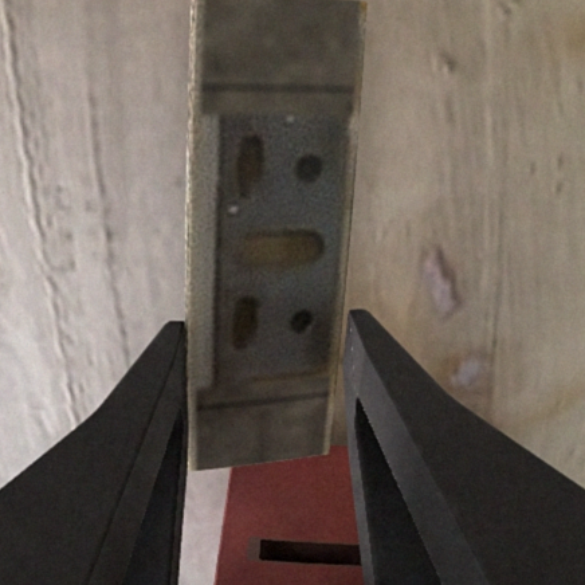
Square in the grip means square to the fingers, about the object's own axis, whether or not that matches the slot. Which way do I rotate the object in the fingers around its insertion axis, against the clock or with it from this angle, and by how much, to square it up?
With the clock, 14.7°
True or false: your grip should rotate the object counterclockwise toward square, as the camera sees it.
False
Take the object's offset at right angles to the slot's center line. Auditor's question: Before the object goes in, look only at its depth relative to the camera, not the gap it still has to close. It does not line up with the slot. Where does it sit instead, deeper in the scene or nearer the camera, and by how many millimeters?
Deeper in the scene, 7 mm
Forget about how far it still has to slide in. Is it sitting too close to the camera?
No
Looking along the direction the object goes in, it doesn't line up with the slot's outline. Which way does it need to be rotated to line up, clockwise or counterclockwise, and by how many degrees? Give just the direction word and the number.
clockwise 18.3
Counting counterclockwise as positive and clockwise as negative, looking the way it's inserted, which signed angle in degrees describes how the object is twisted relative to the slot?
18.3°
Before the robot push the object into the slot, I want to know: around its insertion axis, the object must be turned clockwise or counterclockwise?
Clockwise
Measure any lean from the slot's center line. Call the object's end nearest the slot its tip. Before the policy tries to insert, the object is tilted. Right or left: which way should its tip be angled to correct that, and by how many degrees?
Left, 1.6 degrees
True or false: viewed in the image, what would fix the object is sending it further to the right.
True
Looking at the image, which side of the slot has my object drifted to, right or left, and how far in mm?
Left, 17 mm
